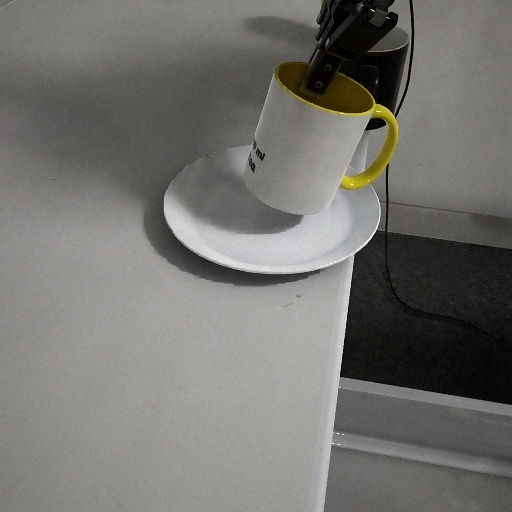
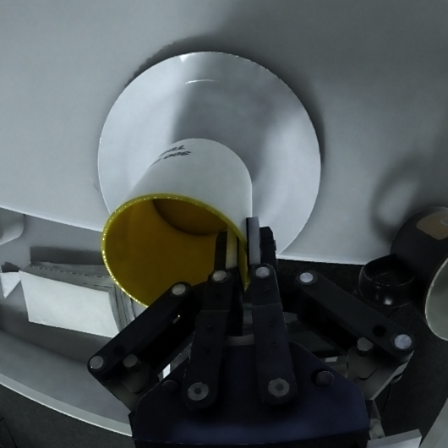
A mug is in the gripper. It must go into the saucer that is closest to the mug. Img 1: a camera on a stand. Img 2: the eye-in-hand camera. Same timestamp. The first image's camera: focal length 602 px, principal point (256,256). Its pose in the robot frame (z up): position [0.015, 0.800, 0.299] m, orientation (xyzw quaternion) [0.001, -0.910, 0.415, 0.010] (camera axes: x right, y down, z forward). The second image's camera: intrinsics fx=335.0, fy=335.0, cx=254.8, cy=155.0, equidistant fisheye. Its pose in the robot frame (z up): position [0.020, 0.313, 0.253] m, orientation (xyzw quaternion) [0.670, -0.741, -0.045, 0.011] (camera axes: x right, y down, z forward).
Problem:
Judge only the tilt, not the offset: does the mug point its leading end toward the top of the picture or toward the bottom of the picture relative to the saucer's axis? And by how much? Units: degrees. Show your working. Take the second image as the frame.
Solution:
Leading end at (199,187)
50 mm back along its center line: (188,220)
If it were straight, that would be at (183,201)
The difference has a component of 19.8 px toward the bottom of the picture
At about 1.54 px/mm, that's 19.8 / 1.54 = 12.9 mm
Its tail end leans asin(12.9 / 50) = 15° that way, so its leading end points toward the top of the picture
Final answer: up, 15°
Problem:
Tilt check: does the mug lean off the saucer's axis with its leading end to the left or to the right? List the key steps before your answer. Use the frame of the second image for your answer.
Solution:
Leading end at (199,187)
50 mm back along its center line: (188,220)
If it were straight, that would be at (183,201)
The difference has a component of 3.5 px to the right
At about 1.54 px/mm, that's 3.5 / 1.54 = 2.3 mm
Its tail end leans asin(2.3 / 50) = 3° that way, so its leading end points to the left
Final answer: left
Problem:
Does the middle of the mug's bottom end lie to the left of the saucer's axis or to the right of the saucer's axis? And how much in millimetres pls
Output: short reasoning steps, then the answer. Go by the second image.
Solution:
Leading end at (199,187), saucer at (202,169)
Gap along the axis ≈ 14.1 mm
Pushed straight in, it lands at (203,184)
Its miss has a component of 0.1 px to the right
Scale that way ≈ 1.22 px/mm
Offset = 0.1 / 1.22 = 0.1 mm
Final answer: right, 0.1 mm
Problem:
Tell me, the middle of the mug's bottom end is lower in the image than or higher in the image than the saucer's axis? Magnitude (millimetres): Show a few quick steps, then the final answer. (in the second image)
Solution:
Leading end at (199,187), saucer at (202,169)
Gap along the axis ≈ 14.1 mm
Pushed straight in, it lands at (203,184)
Its miss has a component of 15.0 px toward the bottom of the picture
Scale that way ≈ 1.23 px/mm
Offset = 15.0 / 1.23 = 12.2 mm
Final answer: lower, 12.2 mm
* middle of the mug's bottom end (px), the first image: (287,187)
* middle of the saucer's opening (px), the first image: (272,199)
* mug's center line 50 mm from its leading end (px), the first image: (306,137)
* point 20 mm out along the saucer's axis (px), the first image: (273,180)
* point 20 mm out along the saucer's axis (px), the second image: (197,172)
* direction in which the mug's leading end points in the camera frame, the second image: [0.00, -0.34, 0.94]
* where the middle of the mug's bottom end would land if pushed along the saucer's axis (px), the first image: (286,200)
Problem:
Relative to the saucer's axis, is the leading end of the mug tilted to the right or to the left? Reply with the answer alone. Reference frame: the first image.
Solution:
left
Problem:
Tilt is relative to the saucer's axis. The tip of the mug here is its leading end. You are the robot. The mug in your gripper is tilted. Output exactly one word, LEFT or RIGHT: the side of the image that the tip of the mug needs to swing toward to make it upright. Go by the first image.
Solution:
RIGHT
